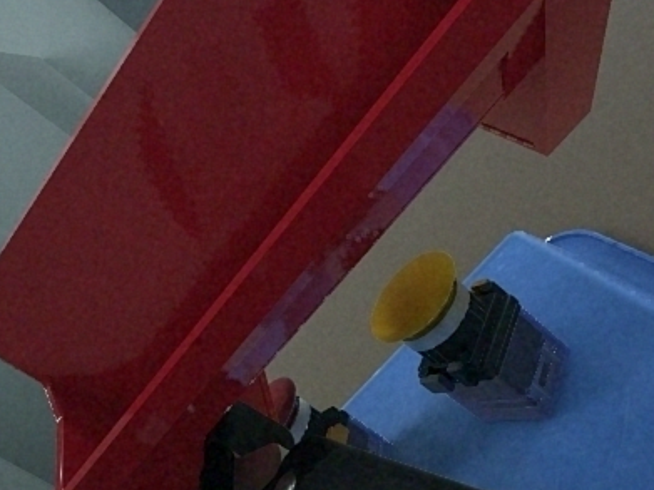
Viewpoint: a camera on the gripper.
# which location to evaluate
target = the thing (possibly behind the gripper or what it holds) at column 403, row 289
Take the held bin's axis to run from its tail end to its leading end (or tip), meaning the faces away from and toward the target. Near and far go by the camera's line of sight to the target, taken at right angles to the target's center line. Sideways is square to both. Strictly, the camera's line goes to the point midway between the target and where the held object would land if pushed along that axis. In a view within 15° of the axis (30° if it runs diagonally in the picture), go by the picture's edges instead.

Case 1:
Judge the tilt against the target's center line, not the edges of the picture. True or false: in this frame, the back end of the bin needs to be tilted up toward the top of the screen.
True
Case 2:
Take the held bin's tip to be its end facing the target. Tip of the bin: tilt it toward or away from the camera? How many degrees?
Toward, 13°
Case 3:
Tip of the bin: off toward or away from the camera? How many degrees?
Away, 13°
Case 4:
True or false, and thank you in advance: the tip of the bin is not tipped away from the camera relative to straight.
False
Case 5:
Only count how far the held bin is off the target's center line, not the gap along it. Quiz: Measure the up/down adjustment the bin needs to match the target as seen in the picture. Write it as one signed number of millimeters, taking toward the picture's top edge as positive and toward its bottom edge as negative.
-4.9 mm
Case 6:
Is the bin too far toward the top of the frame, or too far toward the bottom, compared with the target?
Too far toward the top
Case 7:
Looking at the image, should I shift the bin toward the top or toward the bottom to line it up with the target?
Shift it toward the bottom of the image.
